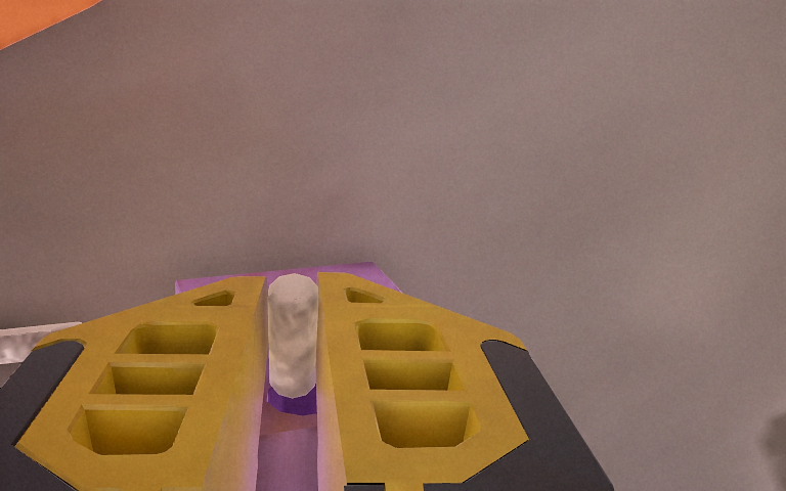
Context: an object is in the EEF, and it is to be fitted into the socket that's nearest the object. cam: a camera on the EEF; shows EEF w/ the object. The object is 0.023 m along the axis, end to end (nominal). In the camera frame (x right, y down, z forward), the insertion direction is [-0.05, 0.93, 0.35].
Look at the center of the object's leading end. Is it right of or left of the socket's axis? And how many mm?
left, 1.7 mm

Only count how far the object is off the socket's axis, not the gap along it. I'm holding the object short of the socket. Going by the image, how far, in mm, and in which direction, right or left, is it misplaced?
1.7 mm, left

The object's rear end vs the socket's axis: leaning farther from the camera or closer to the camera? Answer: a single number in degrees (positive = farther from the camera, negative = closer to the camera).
-23

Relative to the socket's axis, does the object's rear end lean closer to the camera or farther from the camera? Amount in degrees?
closer, 23°

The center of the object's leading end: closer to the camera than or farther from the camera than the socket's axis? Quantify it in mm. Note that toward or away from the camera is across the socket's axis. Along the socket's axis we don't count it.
farther, 0.4 mm

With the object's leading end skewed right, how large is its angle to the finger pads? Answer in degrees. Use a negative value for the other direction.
0
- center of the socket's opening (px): [303, 395]
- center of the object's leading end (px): [293, 382]
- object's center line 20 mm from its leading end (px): [293, 301]
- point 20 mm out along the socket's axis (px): [305, 286]
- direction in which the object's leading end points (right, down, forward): [-0.08, 0.72, 0.69]
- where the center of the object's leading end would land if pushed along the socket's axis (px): [292, 394]
